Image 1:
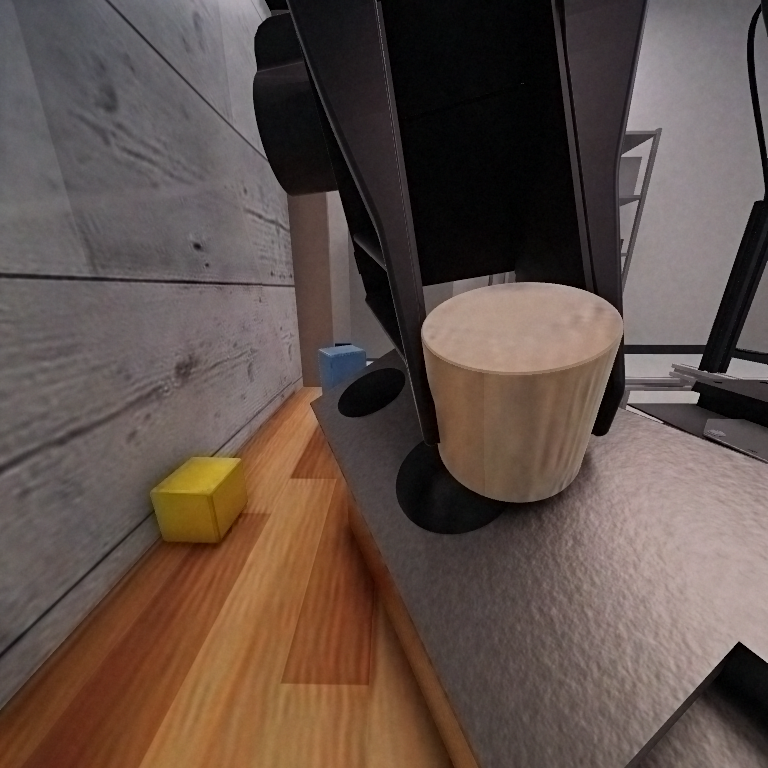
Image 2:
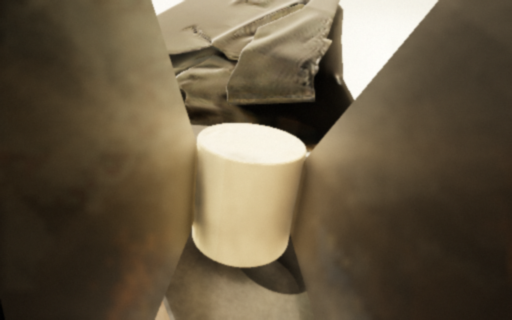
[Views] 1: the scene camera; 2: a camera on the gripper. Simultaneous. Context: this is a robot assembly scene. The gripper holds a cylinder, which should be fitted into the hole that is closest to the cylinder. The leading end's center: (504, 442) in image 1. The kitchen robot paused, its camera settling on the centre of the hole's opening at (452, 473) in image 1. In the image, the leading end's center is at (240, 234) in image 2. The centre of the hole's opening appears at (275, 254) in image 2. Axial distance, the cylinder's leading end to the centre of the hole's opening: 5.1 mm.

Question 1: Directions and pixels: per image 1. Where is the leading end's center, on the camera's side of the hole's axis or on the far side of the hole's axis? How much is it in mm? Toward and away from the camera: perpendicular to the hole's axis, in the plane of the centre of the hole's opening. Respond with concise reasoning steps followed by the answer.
Image 1: leading end at (504, 442), hole at (452, 473)
Image 2: leading end at (240, 234), hole at (275, 254)
Let g be the gap along the axis, d the offset away from image 1's camera, and s the offset to the right in image 1
s ≈ 12.9 mm
In image 1 it looks 1.4 mm out along the axis: 0.64 g + 0.76 d - 0.11 s = 1.4
In image 2 it looks 0.2 mm out along the axis: 0.78 g - 0.54 d - 0.32 s = 0.2
Solving: g = 5.1 mm, d = -0.6 mm
Answer: camera's side, 0.6 mm
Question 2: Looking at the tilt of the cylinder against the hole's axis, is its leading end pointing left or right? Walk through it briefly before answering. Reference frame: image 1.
Leading end at (504, 442)
20 mm back along its center line: (508, 367)
If it were straight, that would be at (481, 368)
The difference has a component of 24.2 px right
At about 5.97 px/mm, that's 24.2 / 5.97 = 4.1 mm
Its rear end leans asin(4.1 / 20) = 12° that way, so its leading end points left
Answer: left
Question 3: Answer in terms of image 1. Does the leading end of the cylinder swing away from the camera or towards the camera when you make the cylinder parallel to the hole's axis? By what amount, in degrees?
towards, 5°
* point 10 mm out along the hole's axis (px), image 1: (438, 444)
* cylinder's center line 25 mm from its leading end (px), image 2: (250, 156)
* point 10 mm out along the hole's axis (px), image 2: (287, 230)
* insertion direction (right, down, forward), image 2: [-0.33, 0.84, 0.43]
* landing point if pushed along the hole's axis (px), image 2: (235, 247)
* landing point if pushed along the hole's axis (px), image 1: (508, 458)
